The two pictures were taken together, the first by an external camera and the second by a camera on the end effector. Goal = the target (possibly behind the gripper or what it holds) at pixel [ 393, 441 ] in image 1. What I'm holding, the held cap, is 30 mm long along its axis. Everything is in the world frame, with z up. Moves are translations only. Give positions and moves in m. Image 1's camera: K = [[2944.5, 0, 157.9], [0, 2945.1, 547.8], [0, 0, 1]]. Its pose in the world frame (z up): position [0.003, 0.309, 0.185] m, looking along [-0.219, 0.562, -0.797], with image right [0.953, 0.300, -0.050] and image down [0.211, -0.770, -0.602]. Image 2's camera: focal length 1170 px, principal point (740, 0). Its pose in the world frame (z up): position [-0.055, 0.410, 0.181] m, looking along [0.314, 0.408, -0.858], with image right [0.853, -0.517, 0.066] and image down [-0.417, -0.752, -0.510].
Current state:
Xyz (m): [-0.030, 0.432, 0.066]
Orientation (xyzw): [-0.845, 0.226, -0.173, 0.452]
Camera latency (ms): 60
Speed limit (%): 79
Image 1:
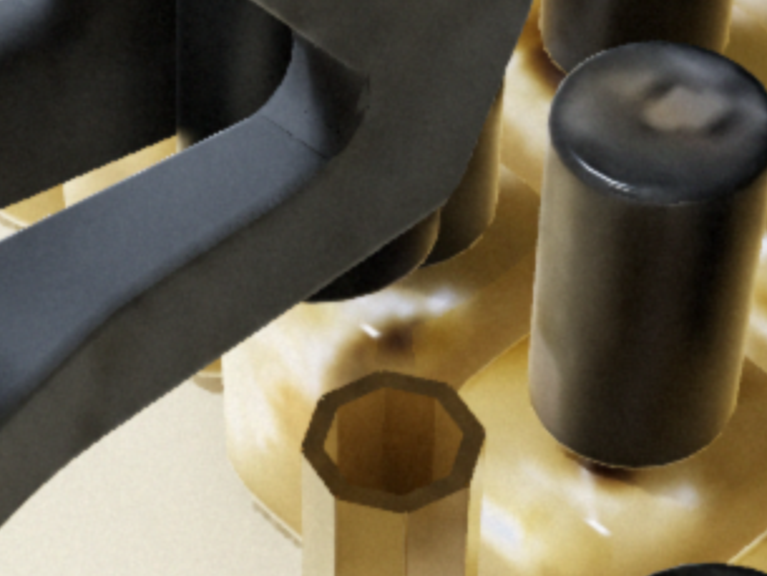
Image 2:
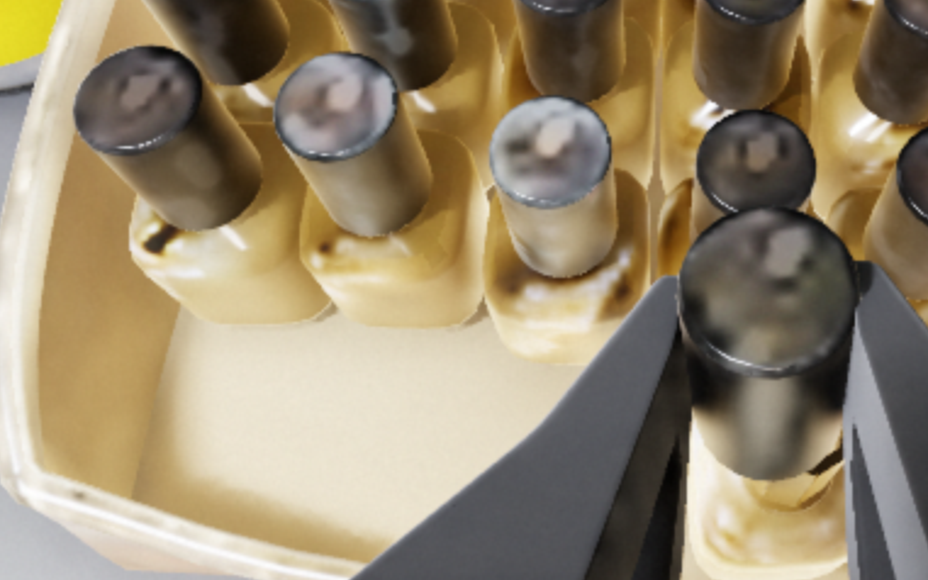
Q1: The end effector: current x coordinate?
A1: -0.030 m
